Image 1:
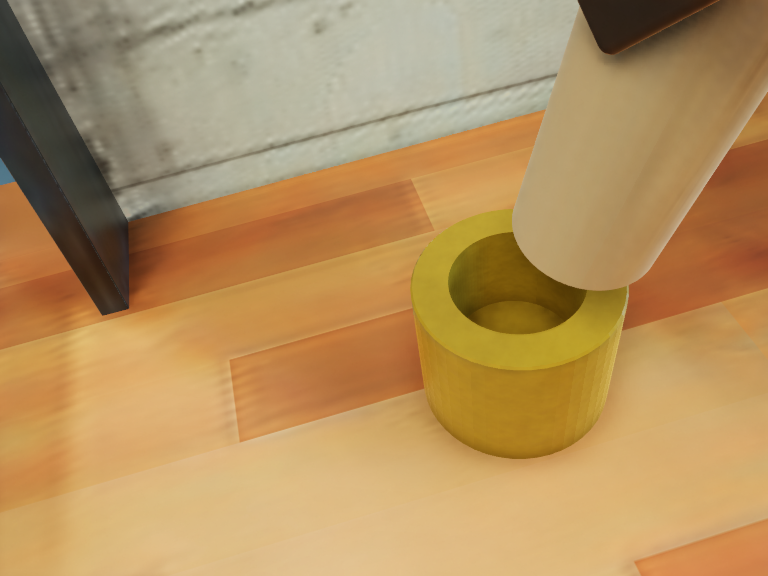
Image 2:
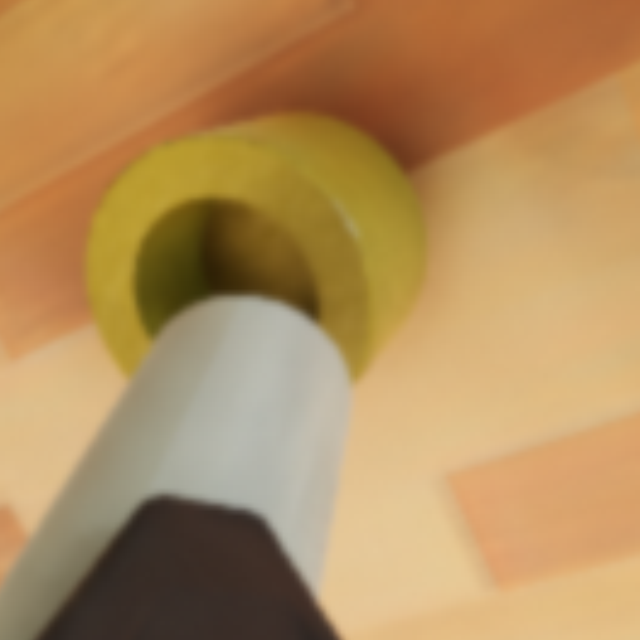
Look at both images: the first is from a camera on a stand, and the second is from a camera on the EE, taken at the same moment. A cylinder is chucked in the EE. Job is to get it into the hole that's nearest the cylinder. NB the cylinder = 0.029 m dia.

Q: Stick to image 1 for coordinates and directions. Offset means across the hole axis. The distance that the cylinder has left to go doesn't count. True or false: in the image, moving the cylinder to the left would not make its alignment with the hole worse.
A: True

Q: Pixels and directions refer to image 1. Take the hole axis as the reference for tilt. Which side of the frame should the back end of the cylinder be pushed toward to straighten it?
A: Left

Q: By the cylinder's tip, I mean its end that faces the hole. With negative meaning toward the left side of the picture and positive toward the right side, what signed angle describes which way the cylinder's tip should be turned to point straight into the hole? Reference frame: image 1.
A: +11°

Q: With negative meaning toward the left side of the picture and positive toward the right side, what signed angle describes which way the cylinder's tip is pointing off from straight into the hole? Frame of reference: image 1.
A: -11°

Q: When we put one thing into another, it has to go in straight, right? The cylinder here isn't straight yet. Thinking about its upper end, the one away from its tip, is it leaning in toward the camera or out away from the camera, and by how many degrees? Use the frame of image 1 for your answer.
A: In toward the camera, 6 degrees.

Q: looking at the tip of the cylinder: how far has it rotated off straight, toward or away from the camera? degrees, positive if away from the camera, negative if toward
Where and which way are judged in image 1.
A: +6°

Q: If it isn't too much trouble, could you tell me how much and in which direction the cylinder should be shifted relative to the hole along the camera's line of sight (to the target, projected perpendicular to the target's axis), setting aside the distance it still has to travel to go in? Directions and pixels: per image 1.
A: 6.3 mm away from the camera
